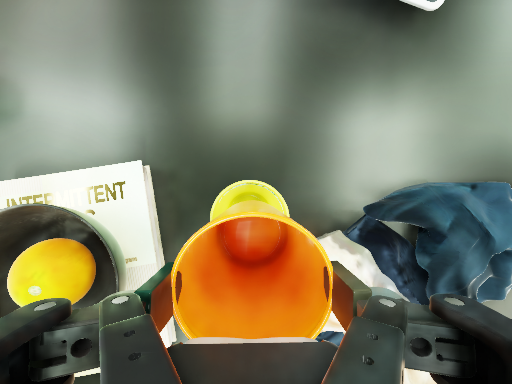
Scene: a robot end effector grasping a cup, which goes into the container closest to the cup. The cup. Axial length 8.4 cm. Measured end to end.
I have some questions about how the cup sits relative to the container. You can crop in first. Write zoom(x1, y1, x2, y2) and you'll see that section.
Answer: zoom(190, 140, 360, 310)
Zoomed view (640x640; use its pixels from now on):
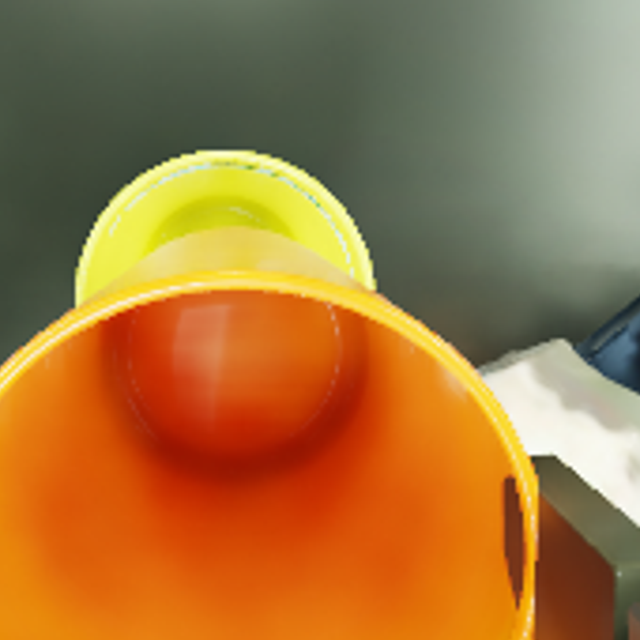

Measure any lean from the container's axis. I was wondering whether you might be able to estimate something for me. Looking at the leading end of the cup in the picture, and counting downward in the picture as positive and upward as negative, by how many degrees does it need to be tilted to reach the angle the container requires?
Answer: +10°

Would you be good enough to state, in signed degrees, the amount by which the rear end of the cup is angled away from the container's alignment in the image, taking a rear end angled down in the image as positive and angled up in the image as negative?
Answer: +10°

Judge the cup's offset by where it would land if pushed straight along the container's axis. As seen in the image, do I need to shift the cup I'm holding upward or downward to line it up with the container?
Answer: upward
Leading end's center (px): (233, 352)
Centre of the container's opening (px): (225, 300)
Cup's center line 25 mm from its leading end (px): (234, 396)
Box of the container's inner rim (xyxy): [85, 159, 366, 441]
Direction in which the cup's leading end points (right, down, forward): [-0.02, -0.16, 0.99]
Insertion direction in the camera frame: [-0.04, 0.01, 1.00]

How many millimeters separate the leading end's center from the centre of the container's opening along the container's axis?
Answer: Can't tell exactly from nearly end-on: roughly 25 to 50 mm. A side view would help.
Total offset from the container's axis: 7.3 mm
